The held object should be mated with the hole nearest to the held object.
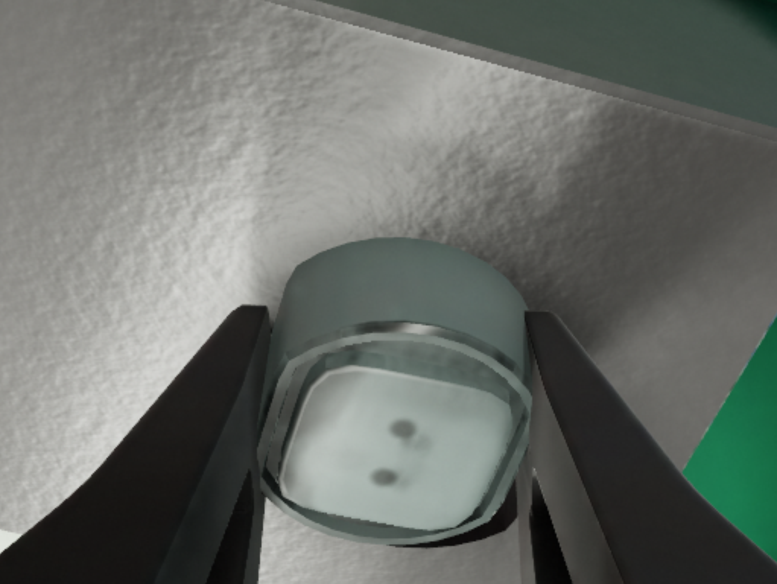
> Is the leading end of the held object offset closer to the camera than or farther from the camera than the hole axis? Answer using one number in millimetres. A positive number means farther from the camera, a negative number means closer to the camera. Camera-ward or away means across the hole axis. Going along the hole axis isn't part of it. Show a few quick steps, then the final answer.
Leading end at x=394, y=341, hole at x=408, y=448
Gap along the axis ≈ 0.7 mm
Pushed straight in, it lands at x=394, y=335
Its miss has a component of 111.2 px closer to the camera
Scale that way ≈ 6.88 px/mm
Offset = 111.2 / 6.88 = 16.2 mm
=> -16.2
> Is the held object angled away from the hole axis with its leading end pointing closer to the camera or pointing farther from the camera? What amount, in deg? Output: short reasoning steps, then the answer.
If it were straight, the held object would be seen about 45° from end-on
It's seen about 44° from end-on
Its back end leans 45 - 44 = 1° closer to the camera, so its leading end points farther from the camera
=> farther, 1°
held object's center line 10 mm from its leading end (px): x=393, y=420
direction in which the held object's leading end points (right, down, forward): [-0.01, -0.48, 0.88]
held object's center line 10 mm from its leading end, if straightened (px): x=386, y=421
